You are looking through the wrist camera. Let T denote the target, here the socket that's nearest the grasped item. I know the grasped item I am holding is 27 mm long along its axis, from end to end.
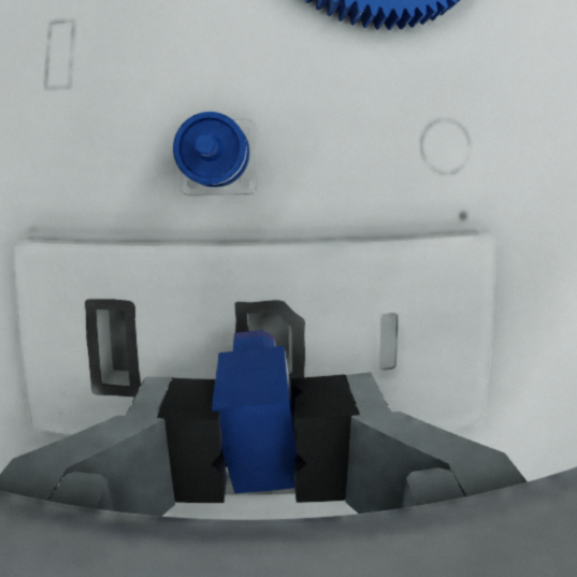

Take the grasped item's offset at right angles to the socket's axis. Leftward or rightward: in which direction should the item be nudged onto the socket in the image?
Rightward
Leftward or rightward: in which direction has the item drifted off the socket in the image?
Leftward
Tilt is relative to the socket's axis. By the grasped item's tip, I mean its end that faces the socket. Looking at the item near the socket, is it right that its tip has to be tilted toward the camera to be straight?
No
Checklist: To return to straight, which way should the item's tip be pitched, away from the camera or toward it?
The tip should be pitched 15° away from the camera.
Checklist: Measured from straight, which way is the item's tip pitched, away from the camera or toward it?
The tip is pitched 15° toward the camera.
